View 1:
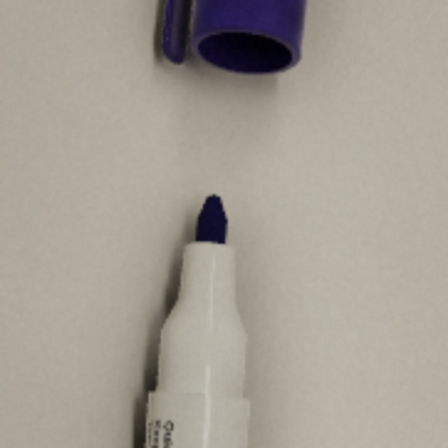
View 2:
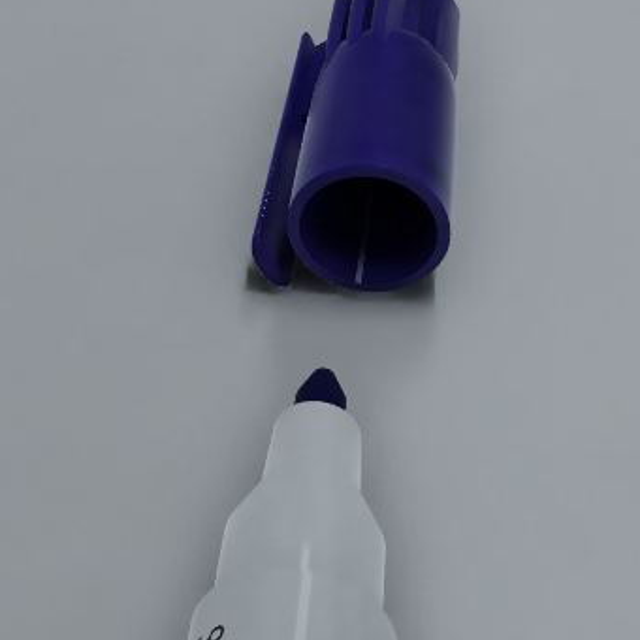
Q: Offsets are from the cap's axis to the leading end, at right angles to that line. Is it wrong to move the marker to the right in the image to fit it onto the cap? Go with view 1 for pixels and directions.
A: No
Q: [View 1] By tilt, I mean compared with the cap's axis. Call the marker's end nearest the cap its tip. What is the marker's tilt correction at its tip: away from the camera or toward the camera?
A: The tip needs 2° toward the camera.
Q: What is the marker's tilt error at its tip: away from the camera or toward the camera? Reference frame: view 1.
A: The tip is off by 2° away from the camera.
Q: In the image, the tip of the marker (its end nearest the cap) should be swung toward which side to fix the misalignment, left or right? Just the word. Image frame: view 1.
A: right
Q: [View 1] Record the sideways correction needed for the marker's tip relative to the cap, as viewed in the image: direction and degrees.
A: Right, 2°
